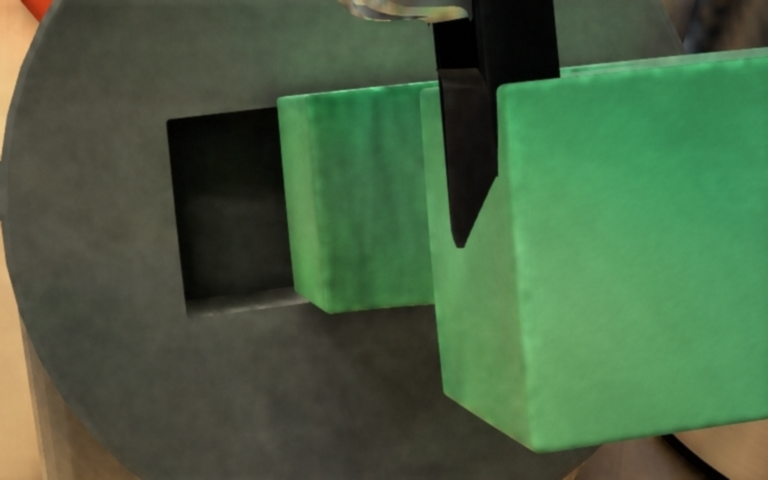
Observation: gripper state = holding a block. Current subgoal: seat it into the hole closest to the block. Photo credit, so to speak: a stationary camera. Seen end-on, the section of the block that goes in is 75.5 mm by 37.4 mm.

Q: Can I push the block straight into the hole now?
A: Not yet. Move the block 19.8 mm left and 4.0 mm toward the bottom of the picture. Then guide it straight in.
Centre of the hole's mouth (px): [372, 194]
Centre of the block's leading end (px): [474, 173]
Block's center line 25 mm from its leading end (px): [511, 178]
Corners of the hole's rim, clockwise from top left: [163, 117], [551, 75], [569, 267], [187, 319]
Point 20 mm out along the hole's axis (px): [396, 201]
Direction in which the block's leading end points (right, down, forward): [-0.21, -0.08, 0.97]
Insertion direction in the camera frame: [-0.22, -0.09, 0.97]
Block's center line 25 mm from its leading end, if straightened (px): [512, 179]
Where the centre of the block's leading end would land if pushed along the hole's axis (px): [472, 173]
